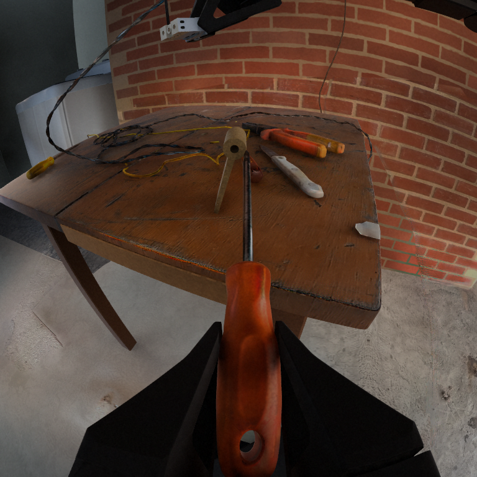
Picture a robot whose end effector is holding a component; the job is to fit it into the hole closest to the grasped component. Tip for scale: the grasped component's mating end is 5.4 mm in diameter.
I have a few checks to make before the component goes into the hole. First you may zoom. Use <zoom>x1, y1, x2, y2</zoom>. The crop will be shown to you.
<zoom>190, 110, 290, 210</zoom>
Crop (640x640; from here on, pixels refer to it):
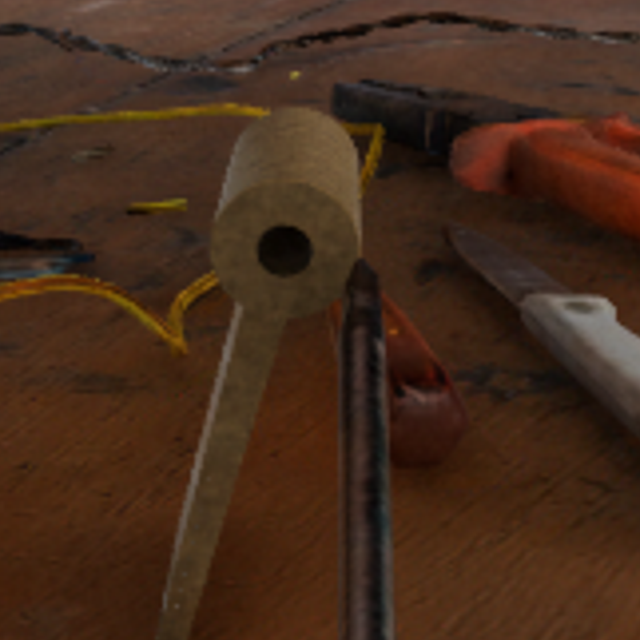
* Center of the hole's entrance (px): (284, 251)
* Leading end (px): (360, 260)
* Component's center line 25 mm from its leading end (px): (363, 378)
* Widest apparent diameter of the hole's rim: 56 px
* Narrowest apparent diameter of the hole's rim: 52 px
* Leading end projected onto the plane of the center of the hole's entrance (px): (359, 251)

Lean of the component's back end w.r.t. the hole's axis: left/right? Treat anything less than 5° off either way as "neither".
neither

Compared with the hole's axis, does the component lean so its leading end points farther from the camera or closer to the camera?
Closer

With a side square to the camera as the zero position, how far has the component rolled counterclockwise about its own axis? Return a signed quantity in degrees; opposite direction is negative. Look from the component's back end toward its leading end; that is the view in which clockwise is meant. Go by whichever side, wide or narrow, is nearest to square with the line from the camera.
-23
